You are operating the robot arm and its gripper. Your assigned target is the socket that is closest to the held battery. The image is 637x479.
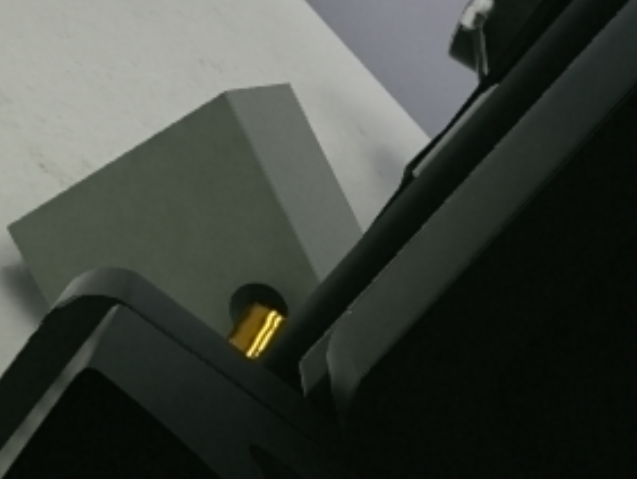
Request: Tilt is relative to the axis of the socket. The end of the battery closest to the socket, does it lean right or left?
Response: It leans right.
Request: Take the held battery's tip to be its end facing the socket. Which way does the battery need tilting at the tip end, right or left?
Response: Left
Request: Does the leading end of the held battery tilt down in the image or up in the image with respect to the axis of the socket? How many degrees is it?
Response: Up, 35°
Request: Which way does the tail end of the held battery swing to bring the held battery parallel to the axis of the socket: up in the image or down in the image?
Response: Up
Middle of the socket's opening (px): (258, 313)
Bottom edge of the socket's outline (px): (258, 343)
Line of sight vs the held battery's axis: 64°
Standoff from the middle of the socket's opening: 3 mm
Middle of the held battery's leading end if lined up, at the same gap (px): (253, 318)
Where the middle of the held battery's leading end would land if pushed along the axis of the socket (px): (273, 314)
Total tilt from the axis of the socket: 37°
